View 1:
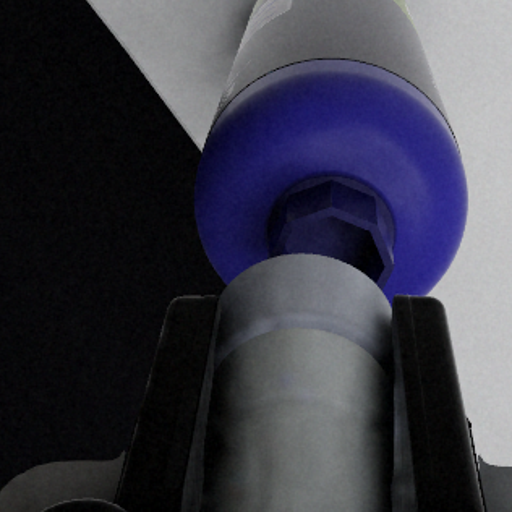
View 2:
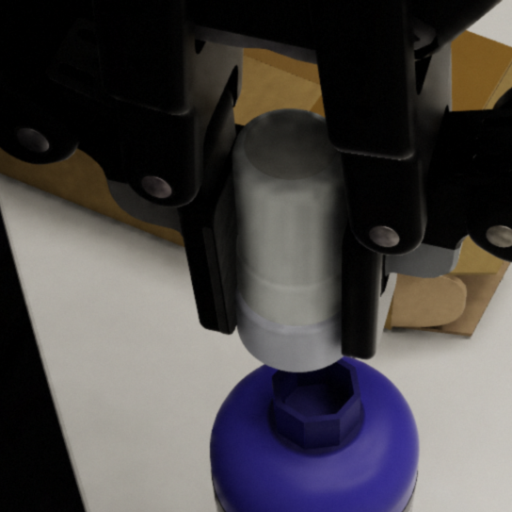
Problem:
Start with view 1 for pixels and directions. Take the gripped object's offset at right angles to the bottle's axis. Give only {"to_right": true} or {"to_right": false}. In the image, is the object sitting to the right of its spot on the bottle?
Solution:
{"to_right": false}
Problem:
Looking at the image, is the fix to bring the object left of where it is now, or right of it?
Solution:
The fix is to bring it right.
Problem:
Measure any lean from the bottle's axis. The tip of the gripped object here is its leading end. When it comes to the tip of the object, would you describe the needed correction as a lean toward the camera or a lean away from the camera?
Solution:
Away
